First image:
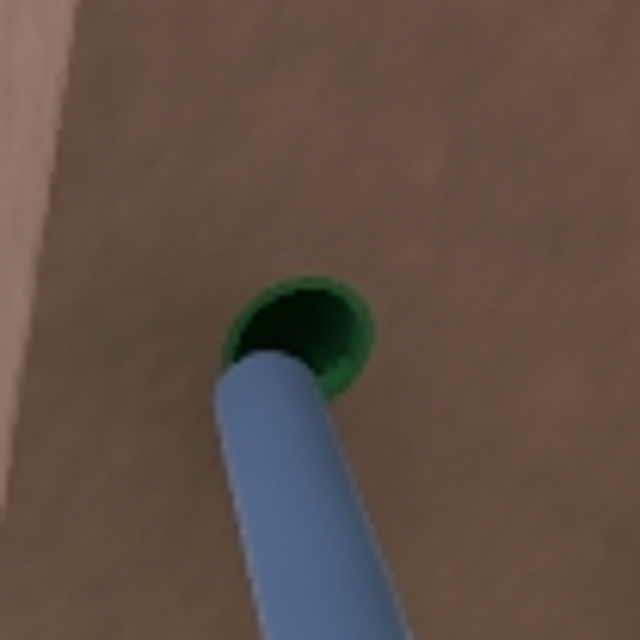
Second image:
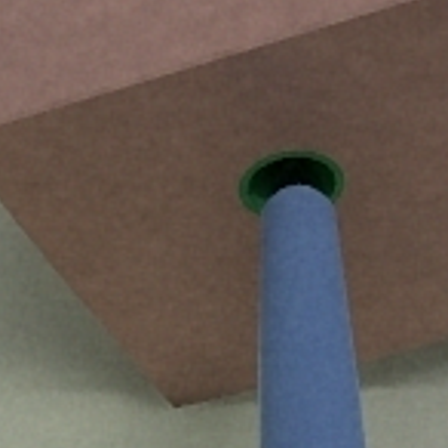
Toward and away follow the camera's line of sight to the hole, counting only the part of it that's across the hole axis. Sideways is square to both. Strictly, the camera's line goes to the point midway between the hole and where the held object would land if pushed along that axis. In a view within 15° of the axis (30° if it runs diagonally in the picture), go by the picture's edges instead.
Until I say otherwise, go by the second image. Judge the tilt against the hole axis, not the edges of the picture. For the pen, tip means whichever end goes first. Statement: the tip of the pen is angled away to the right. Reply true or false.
true
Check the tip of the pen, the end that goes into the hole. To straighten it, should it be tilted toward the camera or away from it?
Toward the camera
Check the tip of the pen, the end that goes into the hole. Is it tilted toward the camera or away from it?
Away from it
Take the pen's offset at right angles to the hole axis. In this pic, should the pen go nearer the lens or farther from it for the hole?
Farther
